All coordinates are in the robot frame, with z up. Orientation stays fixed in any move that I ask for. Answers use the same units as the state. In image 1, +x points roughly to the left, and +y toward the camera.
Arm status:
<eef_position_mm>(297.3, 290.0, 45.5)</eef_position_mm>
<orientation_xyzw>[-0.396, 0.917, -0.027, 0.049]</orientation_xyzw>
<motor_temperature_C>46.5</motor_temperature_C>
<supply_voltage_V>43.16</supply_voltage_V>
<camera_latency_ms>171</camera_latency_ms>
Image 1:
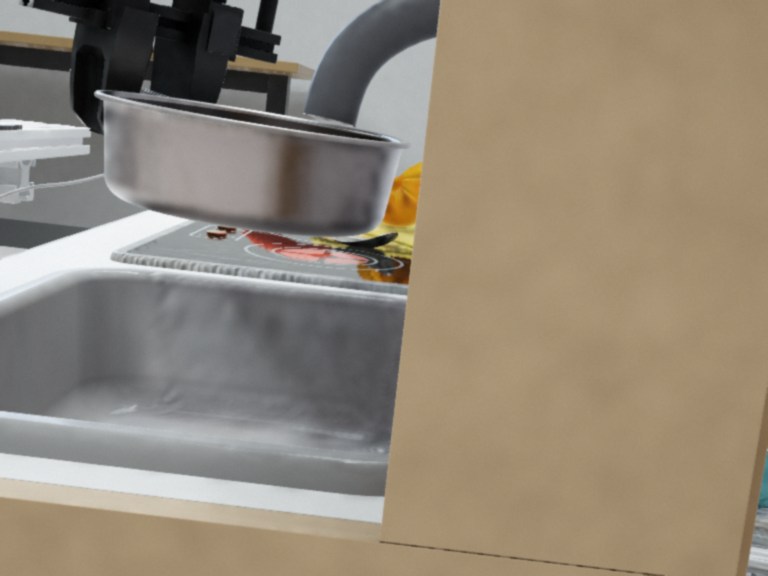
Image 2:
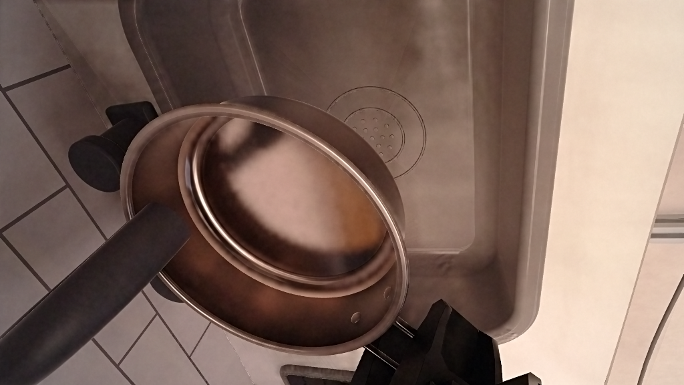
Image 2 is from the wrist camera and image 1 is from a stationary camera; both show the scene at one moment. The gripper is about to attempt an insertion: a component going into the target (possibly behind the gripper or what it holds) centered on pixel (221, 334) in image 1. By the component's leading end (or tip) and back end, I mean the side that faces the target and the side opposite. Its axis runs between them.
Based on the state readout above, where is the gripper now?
(297.3, 290.0, 45.5)
